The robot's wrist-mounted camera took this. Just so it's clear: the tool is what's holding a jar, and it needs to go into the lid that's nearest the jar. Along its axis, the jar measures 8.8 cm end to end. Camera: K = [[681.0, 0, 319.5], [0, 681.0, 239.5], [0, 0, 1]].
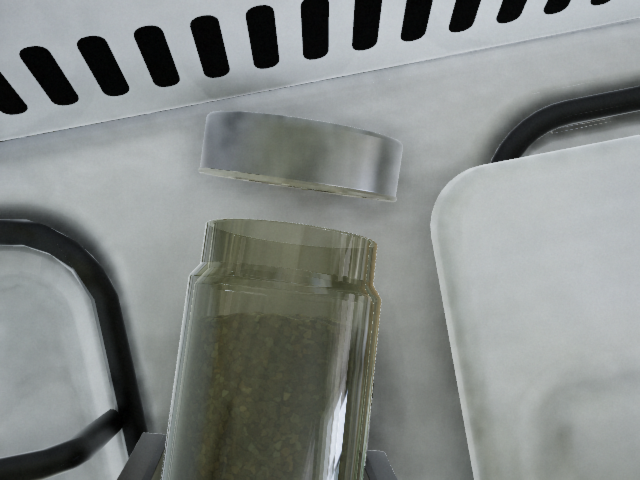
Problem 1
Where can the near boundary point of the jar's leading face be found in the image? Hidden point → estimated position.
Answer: (293,221)
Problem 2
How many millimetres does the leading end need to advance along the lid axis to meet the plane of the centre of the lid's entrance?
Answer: 11.1 mm
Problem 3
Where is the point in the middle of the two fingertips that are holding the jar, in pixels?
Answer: (261,478)
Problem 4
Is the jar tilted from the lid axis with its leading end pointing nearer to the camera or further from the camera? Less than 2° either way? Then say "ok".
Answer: further
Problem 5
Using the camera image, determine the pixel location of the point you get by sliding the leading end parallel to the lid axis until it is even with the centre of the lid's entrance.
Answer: (298,187)
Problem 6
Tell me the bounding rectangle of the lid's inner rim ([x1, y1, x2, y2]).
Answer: [208, 173, 386, 199]
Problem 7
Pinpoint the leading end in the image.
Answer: (292,233)
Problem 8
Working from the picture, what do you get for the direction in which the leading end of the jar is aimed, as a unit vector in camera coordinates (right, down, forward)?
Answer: [0.11, -0.99, 0.12]
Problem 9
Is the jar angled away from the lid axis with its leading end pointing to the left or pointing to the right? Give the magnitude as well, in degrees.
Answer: left, 1°
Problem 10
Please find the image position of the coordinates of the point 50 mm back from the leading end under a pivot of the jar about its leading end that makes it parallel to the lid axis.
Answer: (263,440)
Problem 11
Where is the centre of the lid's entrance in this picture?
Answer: (297,186)
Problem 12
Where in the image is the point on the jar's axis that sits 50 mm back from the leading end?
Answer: (265,451)
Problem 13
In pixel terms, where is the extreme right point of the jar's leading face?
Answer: (376,244)
